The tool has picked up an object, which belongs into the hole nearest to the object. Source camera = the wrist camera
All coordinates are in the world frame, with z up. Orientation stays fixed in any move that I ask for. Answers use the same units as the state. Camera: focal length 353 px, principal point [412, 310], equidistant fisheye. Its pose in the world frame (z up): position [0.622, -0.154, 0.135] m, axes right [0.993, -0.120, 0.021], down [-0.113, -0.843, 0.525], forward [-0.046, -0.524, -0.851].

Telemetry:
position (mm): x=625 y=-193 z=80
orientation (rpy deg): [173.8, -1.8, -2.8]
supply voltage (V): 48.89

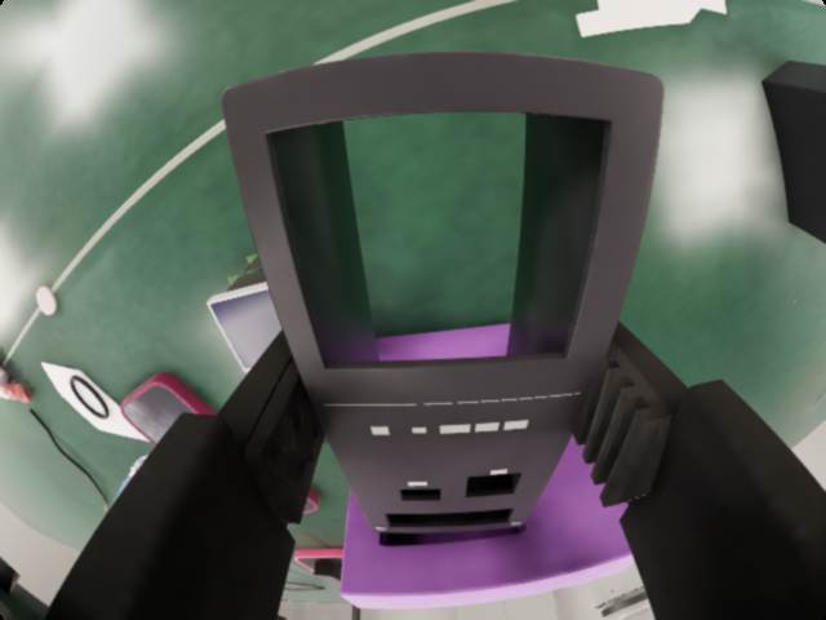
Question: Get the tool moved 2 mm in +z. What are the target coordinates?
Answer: x=625 y=-193 z=82
